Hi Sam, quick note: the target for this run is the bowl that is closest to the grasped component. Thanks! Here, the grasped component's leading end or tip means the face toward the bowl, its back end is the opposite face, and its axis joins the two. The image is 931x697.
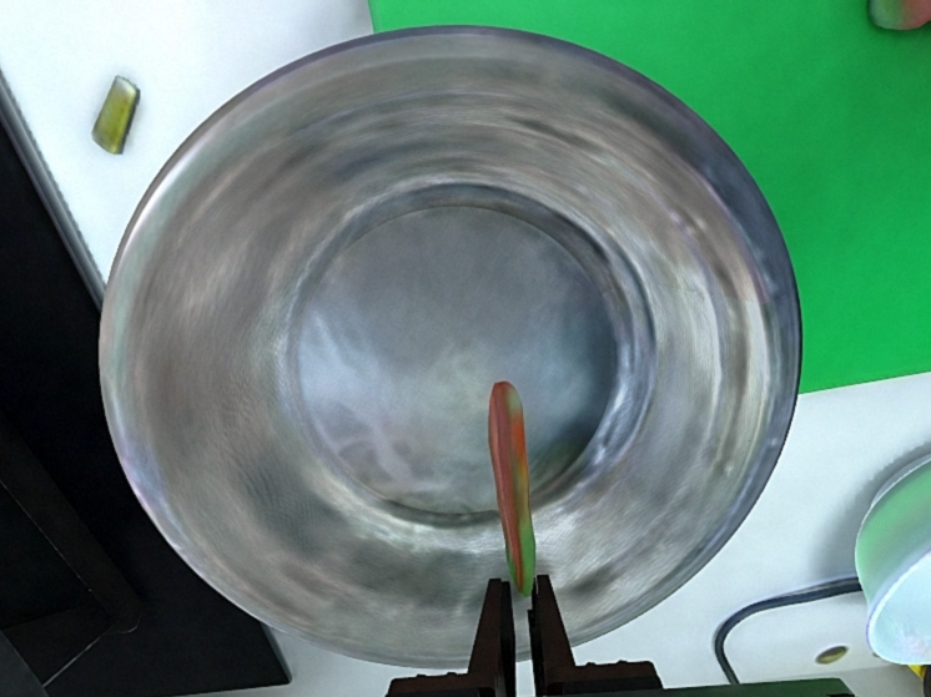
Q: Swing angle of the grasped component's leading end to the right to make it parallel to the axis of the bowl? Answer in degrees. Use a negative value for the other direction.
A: +9
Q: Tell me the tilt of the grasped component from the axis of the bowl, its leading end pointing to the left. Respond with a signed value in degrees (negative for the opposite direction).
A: +9
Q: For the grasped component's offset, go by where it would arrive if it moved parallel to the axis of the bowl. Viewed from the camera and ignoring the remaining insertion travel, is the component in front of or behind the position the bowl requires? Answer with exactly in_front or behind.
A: in_front
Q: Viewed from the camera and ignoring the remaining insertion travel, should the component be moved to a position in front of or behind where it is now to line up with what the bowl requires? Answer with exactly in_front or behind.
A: behind
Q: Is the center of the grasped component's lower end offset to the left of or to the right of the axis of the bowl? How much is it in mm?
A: right, 9.3 mm
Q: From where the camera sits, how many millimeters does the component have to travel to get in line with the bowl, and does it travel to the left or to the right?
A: 9.3 mm, to the left
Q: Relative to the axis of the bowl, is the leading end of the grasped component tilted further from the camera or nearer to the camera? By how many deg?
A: further, 3 degrees
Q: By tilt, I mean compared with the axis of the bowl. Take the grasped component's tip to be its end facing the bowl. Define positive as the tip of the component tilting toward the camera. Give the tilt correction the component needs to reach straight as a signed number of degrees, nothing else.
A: 3
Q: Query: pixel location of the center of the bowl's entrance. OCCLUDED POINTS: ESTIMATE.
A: (472, 484)
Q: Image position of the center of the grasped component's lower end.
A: (500, 484)
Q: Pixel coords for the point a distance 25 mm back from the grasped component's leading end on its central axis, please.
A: (523, 526)
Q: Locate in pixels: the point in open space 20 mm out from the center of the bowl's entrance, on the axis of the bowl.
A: (478, 522)
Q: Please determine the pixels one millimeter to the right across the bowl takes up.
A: 2.9
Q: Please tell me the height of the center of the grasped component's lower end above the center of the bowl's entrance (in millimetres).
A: 5.1 mm
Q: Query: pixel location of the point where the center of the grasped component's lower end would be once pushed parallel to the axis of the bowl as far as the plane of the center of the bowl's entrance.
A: (498, 475)
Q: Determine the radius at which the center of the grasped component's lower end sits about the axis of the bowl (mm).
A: 9.5 mm
